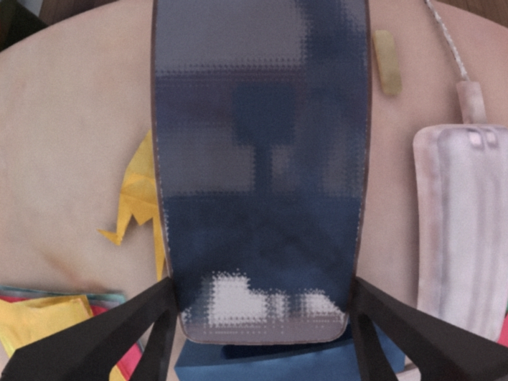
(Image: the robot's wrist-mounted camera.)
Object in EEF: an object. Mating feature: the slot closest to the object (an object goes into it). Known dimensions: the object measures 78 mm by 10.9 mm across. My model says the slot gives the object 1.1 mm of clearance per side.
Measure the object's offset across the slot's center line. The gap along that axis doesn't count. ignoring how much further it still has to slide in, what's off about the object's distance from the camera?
it's too close
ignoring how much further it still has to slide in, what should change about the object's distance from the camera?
make it farther
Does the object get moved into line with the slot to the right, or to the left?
right
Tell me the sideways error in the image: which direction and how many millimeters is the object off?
Left, 16.4 mm
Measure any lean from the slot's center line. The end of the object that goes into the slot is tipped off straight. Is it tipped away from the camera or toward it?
away
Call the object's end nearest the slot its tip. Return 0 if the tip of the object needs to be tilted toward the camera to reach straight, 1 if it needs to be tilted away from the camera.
0
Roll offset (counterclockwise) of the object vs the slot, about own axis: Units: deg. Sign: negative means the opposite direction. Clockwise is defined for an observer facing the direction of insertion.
0
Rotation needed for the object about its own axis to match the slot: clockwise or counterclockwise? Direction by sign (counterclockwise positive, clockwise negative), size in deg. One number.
0
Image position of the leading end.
(263, 339)
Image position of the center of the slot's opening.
(297, 342)
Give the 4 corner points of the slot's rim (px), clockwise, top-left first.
(222, 345), (369, 318), (377, 331), (218, 360)
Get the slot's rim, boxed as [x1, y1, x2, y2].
[218, 318, 377, 360]
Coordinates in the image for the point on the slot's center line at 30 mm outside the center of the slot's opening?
(289, 291)
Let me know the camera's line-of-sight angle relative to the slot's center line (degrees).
53 deg
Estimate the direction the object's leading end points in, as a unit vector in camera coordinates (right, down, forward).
[0.00, 0.95, 0.31]
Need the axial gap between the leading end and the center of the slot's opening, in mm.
7.7 mm
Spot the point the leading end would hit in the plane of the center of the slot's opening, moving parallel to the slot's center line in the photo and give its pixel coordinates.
(266, 351)
